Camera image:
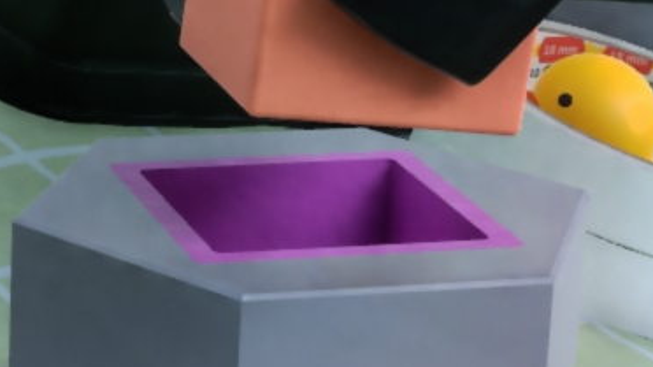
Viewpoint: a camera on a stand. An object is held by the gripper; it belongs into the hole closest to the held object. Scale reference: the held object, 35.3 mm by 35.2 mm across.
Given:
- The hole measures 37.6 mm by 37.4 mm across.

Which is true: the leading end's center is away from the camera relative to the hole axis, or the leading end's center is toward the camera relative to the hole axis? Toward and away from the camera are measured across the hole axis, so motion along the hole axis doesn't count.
Toward
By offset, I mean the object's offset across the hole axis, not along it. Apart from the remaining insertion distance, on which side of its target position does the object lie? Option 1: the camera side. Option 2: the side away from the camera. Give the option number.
1
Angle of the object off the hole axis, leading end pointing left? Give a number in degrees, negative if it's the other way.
+6
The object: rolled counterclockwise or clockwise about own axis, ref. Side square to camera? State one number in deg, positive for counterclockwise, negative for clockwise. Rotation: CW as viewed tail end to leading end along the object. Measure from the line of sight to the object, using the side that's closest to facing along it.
+20
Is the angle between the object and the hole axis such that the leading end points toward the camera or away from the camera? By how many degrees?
2 deg toward
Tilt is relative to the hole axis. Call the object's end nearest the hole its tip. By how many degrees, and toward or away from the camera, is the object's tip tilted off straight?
2 degrees, toward the camera.
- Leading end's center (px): (343, 92)
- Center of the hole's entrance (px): (308, 203)
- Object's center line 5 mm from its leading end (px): (349, 53)
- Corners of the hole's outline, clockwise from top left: (137, 169), (392, 158), (492, 239), (215, 253)
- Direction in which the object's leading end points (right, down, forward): [-0.13, 0.95, 0.27]
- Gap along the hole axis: 19.4 mm
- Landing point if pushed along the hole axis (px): (335, 237)
